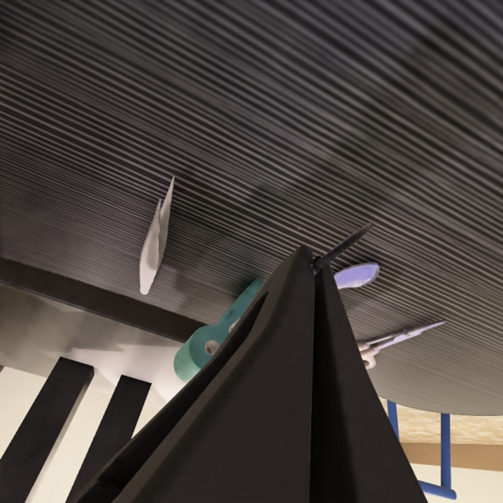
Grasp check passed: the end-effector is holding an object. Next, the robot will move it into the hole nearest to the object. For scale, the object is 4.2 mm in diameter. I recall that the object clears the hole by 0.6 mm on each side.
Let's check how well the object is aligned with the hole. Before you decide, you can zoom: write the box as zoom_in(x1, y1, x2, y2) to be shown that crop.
zoom_in(160, 290, 260, 390)
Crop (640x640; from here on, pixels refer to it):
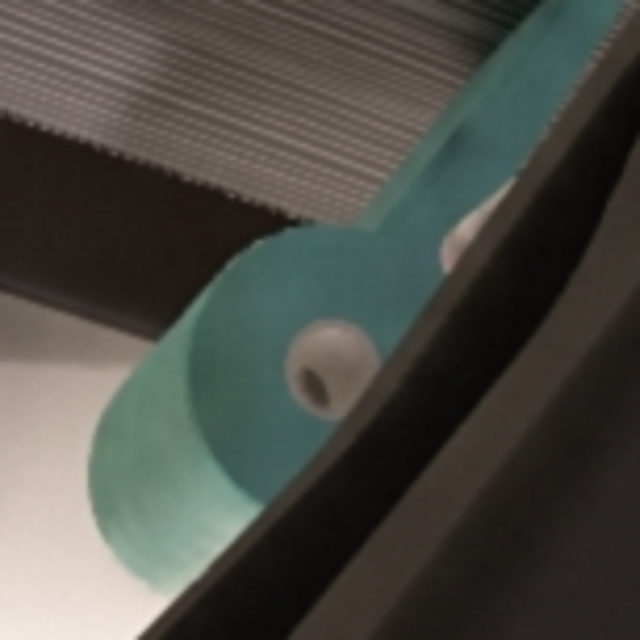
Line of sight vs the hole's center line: 20.8°

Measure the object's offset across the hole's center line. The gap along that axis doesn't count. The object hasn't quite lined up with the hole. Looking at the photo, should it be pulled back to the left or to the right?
It should be pulled back to the left.

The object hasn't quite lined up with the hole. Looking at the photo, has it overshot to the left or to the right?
It has overshot to the right.
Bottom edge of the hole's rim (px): (330, 410)
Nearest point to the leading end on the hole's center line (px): (441, 280)

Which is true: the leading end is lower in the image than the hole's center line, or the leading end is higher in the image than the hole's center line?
Higher

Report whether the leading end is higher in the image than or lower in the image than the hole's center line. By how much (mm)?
Higher, 1.5 mm
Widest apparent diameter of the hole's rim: 82 px
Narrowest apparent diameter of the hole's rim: 76 px

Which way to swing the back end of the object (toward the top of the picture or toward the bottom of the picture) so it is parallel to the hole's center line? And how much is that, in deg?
Hard to tell from this view: probably between 19.0° up and 24.0° down. I'd look again from closer, or from another side.
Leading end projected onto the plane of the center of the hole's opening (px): (360, 349)

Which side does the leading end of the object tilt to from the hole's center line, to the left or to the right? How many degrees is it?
Hard to tell from this view: probably between 13.0° left and 30.0° right. A closer look or another angle would help.
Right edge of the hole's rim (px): (371, 372)
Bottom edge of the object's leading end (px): (469, 294)
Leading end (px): (471, 259)
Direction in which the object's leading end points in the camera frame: [-0.40, 0.48, 0.78]
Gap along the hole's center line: 22.0 mm
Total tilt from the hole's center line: 0.7°
